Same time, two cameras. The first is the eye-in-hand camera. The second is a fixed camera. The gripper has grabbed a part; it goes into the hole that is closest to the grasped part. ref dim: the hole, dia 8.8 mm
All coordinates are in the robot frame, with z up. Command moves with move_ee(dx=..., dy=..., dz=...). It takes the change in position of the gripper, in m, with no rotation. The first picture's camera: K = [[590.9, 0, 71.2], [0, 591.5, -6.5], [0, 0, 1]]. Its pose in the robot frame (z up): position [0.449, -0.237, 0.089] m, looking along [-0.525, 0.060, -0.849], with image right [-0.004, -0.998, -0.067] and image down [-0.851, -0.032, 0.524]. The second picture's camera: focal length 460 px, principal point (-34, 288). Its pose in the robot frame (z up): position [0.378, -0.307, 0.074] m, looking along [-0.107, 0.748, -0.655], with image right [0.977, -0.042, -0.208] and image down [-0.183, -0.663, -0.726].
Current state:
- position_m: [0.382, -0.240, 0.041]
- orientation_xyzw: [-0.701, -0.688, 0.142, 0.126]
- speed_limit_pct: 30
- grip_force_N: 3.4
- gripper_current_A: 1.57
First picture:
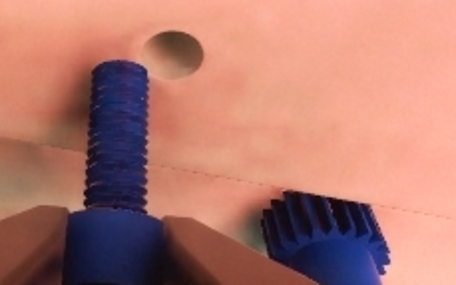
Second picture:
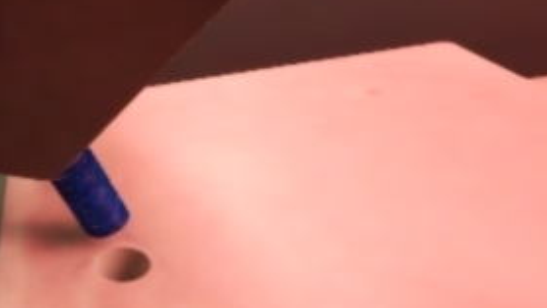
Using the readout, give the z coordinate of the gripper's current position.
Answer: 0.041
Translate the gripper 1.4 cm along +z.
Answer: move_ee(dx=0.000, dy=0.000, dz=0.014)
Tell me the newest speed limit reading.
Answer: 30%
